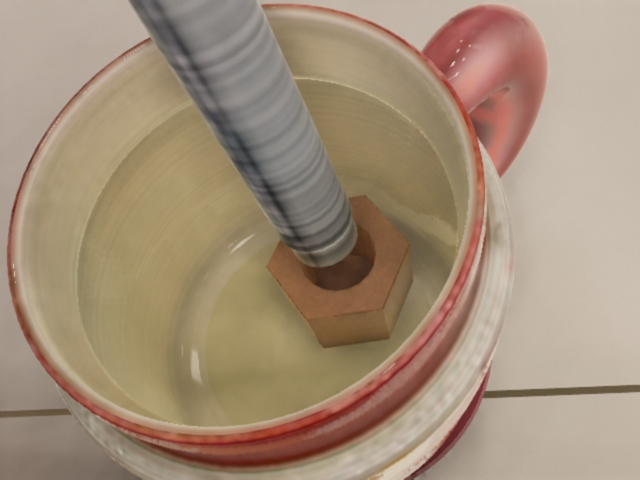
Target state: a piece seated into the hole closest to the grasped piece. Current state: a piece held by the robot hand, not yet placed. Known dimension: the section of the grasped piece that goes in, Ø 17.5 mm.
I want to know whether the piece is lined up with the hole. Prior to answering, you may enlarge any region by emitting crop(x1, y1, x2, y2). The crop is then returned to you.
crop(60, 30, 430, 400)
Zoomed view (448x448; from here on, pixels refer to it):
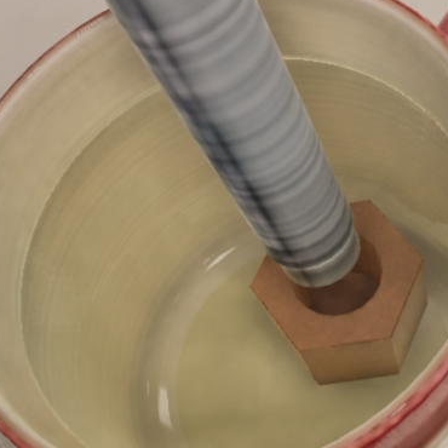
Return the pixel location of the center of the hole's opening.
[335, 271]
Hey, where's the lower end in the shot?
[323, 258]
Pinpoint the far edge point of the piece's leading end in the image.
[314, 230]
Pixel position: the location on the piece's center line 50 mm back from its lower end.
[218, 64]
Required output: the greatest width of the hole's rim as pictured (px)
93 px
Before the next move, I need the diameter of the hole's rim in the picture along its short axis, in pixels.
84 px
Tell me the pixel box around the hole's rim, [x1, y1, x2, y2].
[289, 230, 382, 316]
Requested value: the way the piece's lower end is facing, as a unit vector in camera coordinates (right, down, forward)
[0.31, 0.56, 0.77]
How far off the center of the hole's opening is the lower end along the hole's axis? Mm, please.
11.1 mm
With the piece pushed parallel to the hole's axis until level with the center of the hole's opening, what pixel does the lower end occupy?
[332, 280]
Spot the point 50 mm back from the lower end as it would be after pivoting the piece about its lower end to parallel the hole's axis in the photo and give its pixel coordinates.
[266, 101]
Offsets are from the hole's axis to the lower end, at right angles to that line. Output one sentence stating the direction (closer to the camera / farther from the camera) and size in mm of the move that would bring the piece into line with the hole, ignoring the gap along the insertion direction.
Move it 1.6 mm farther from the camera.
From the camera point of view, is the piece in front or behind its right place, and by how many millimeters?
In front, 1.6 mm
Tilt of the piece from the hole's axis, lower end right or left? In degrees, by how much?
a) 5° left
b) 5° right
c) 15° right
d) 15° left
b
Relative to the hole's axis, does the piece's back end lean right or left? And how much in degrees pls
Left, 5°
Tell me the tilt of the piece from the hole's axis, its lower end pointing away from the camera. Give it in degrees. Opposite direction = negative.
-12
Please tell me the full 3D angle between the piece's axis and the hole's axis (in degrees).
13°
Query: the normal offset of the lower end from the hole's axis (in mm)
2.0 mm
